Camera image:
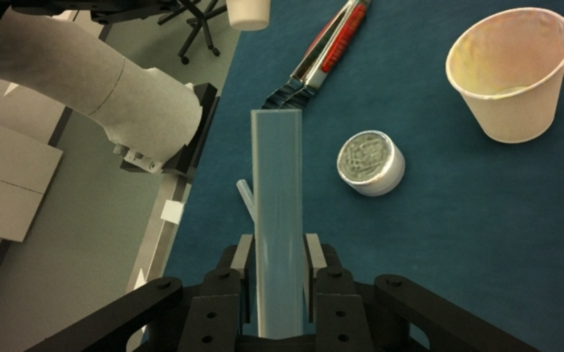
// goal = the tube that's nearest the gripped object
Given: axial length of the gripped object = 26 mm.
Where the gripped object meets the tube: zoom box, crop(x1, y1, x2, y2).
crop(170, 0, 320, 150)
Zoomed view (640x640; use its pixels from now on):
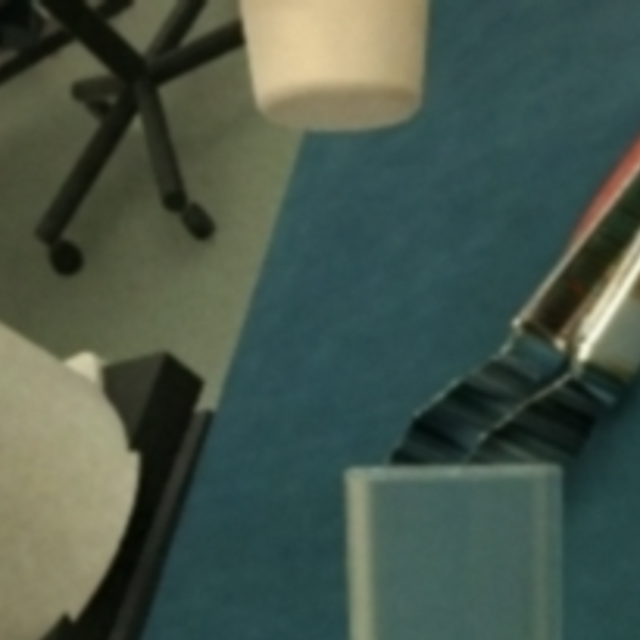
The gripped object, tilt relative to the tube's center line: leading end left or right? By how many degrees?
Right, 1 degree
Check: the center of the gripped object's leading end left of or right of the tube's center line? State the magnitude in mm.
Left, 9.9 mm
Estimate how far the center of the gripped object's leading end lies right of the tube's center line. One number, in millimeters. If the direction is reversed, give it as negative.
-9.9
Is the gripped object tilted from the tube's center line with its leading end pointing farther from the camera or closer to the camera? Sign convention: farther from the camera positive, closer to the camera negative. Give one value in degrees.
-1
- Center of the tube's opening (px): (453, 466)
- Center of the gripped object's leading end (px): (339, 113)
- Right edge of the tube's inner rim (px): (549, 464)
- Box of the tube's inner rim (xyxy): [357, 464, 549, 467]
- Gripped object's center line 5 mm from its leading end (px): (336, 55)
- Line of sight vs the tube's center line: 90 degrees
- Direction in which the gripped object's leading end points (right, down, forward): [0.03, 0.98, 0.19]
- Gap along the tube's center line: 32.3 mm
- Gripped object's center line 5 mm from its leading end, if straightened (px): (337, 55)
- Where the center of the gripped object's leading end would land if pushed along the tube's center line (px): (351, 467)
